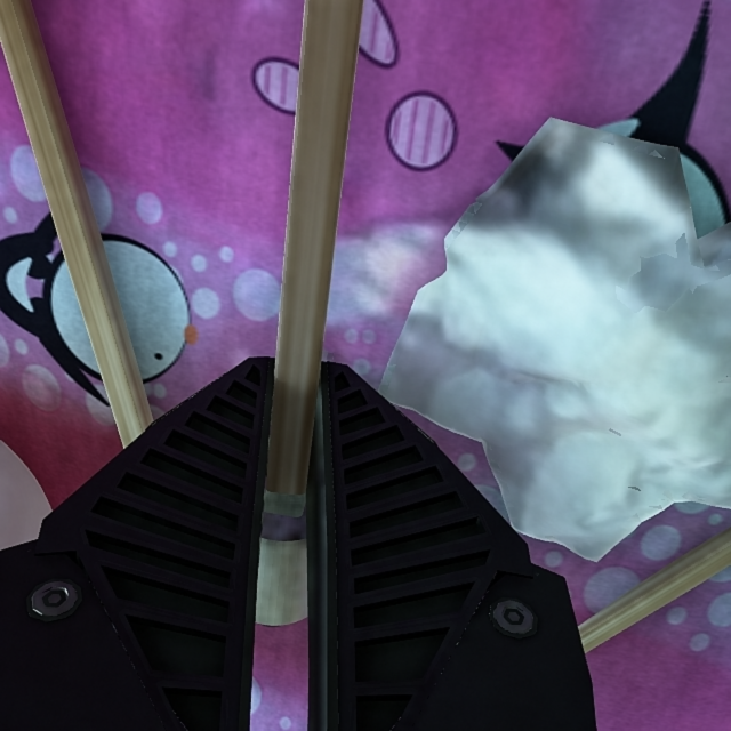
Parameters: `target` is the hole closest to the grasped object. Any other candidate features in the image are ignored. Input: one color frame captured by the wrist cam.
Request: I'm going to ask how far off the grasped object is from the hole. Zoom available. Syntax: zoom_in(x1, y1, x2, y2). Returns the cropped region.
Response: zoom_in(190, 350, 400, 560)
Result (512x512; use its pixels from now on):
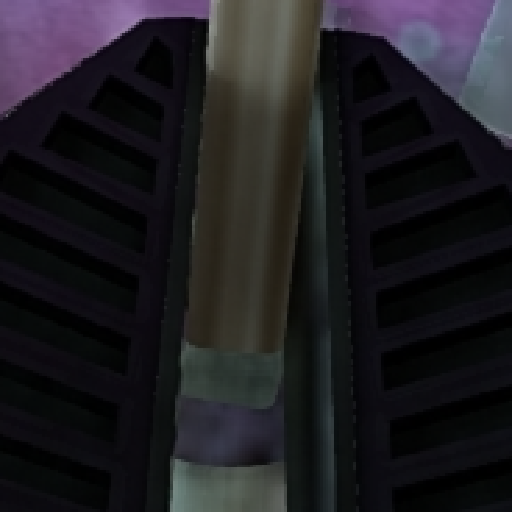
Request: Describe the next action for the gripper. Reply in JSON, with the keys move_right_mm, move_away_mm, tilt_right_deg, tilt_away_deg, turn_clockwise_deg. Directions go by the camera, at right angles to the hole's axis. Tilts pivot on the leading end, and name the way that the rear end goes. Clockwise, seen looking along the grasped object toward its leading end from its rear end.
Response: {"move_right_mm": -0.4, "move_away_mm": -0.1, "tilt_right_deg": 0, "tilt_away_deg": 0, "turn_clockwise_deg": 6}
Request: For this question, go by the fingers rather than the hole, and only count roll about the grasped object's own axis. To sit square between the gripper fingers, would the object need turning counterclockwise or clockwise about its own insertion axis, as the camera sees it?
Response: Counterclockwise
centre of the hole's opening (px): (227, 361)
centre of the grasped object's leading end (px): (234, 337)
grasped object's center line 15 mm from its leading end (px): (251, 177)
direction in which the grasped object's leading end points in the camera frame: [-0.13, 0.81, 0.57]
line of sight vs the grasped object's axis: 46°
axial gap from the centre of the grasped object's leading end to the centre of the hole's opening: 2 mm
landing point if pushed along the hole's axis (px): (232, 361)
